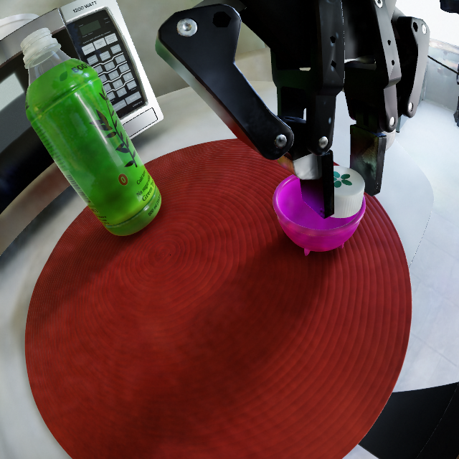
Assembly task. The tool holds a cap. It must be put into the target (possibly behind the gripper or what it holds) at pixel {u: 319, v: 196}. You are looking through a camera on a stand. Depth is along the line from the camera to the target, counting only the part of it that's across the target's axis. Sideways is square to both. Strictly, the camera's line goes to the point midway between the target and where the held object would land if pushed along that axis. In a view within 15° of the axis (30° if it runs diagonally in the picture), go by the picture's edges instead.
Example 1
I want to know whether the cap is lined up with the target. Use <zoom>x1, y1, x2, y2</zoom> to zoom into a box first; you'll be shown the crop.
<zoom>200, 130, 410, 340</zoom>
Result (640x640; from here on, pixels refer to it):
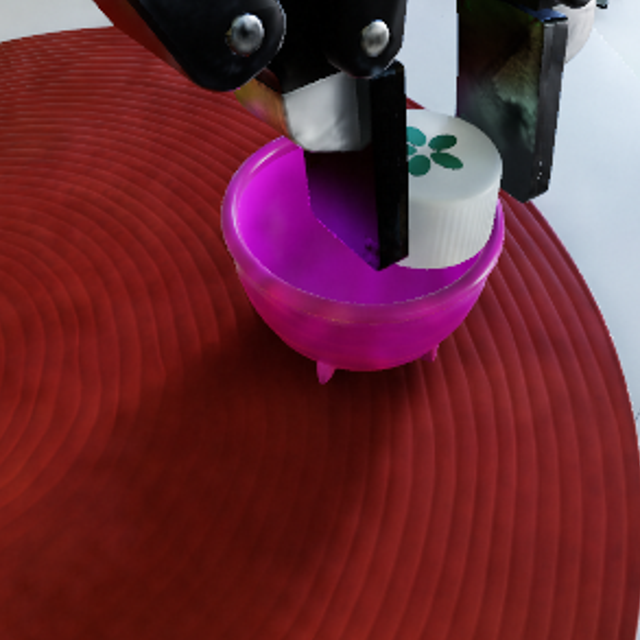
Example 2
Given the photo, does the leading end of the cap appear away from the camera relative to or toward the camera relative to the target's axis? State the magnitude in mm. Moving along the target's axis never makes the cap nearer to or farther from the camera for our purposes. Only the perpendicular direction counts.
5.0 mm toward
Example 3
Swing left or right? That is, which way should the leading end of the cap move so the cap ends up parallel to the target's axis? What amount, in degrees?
0°
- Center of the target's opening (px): [363, 201]
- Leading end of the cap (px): [418, 217]
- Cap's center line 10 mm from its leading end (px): [422, 176]
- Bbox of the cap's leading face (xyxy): [344, 170, 490, 271]
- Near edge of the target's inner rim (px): [350, 301]
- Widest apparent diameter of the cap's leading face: 147 px
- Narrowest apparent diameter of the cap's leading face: 99 px
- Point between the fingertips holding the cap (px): [432, 208]
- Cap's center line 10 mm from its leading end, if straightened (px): [422, 177]
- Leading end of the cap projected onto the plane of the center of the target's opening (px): [417, 223]
